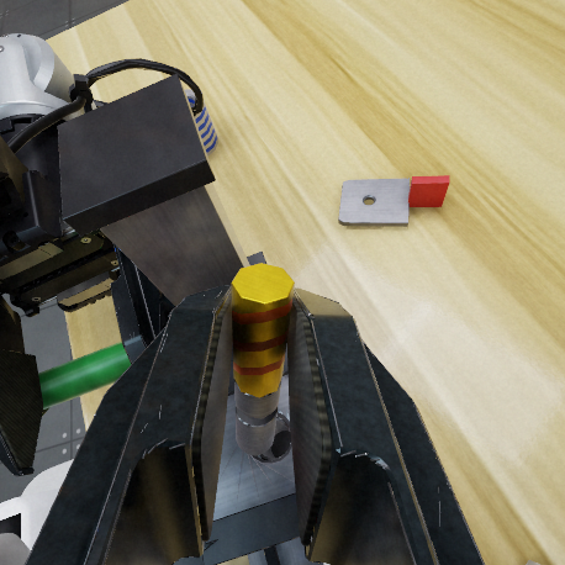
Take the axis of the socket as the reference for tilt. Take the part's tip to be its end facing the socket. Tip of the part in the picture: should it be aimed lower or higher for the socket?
higher

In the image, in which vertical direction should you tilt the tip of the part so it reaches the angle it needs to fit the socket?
Up

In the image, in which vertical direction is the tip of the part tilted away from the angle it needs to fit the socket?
Down

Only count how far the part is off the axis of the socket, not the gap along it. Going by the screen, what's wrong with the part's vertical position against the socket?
It's low

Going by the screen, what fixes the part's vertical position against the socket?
Bring it higher

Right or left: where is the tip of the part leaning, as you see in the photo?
left

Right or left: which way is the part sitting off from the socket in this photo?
left

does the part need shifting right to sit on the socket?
yes
